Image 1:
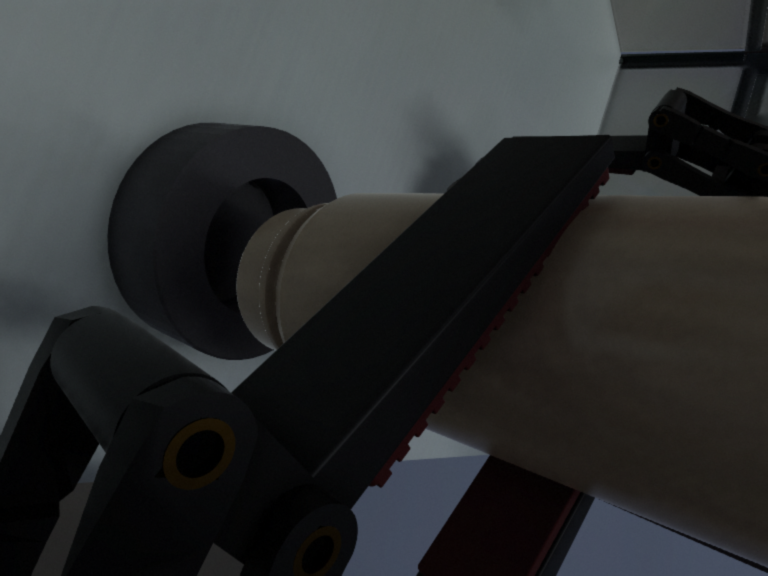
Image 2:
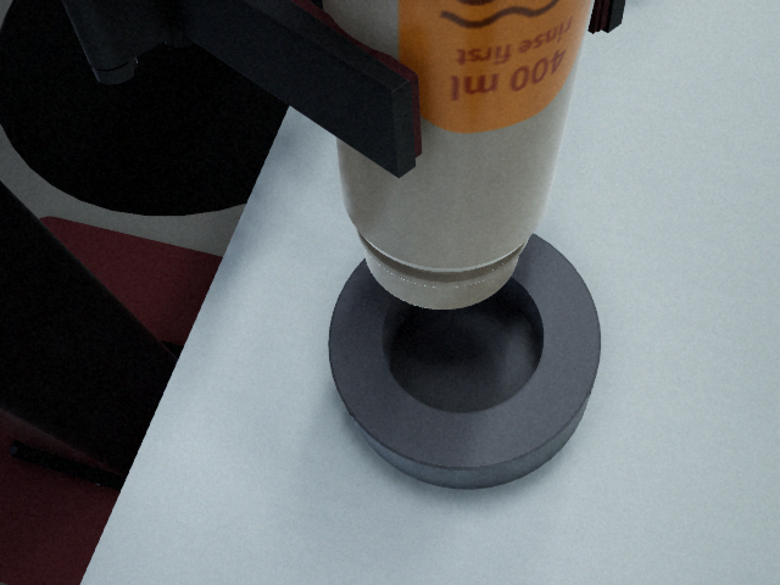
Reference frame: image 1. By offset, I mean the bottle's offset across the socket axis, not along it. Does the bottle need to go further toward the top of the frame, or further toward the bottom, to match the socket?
Further toward the top
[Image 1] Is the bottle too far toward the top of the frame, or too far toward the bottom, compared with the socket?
Too far toward the bottom
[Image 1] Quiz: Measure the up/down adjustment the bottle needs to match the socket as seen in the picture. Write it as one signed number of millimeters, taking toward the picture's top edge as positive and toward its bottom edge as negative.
+8 mm
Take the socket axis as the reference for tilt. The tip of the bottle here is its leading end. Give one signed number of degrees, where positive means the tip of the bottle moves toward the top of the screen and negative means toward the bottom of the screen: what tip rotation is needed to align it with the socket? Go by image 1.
4
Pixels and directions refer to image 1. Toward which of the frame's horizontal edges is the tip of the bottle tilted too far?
Toward the bottom edge
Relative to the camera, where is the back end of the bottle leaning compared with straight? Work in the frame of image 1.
Toward the camera
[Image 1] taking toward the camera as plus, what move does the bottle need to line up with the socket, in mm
-14 mm
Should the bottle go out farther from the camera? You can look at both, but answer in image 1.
Yes
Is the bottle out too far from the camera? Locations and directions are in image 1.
No
